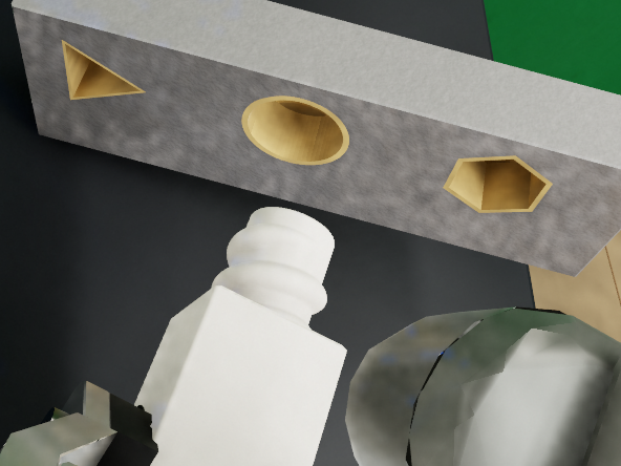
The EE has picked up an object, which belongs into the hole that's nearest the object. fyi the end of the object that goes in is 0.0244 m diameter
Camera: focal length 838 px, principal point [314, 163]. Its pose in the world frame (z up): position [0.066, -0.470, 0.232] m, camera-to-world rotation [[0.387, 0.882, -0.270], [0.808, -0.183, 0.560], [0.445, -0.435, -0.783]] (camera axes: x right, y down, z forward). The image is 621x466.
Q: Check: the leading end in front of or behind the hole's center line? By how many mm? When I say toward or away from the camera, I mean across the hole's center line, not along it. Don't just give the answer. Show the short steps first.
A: Leading end at [292, 230], hole at [295, 132]
Gap along the axis ≈ 38.9 mm
Pushed straight in, it lands at [327, 99]
Its miss has a component of 40.0 px toward the viewer
Scale that way ≈ 2.34 px/mm
Offset = 40.0 / 2.34 = 17.1 mm
Answer: In front, 17.1 mm
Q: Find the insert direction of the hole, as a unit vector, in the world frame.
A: [-0.78, 0.63, 0.00]
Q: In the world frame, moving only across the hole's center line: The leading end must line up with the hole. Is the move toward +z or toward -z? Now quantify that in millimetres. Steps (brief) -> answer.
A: Move to the right ≈ -5.8 mm, along [0.60, 0.74, 0.30]
Move away from the viewer ≈ 17.1 mm, along [0.19, 0.23, -0.95]
z: -5.8 × 0.3 + 17.1 × -0.95 = -18.0 mm
Answer: -z, 18.0 mm
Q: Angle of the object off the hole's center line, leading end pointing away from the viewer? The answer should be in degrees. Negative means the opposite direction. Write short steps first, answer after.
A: If it were straight, the object would be seen about 61° from end-on
It's seen about 63° from end-on
Its tail end leans 63 - 61 = 2° away from the viewer, so its leading end points toward the viewer
Answer: -2
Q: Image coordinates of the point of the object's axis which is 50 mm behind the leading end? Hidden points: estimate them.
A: [213, 448]
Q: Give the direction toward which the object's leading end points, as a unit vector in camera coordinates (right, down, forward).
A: [0.30, -0.80, 0.52]
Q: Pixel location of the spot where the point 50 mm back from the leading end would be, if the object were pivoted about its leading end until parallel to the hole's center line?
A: [234, 451]
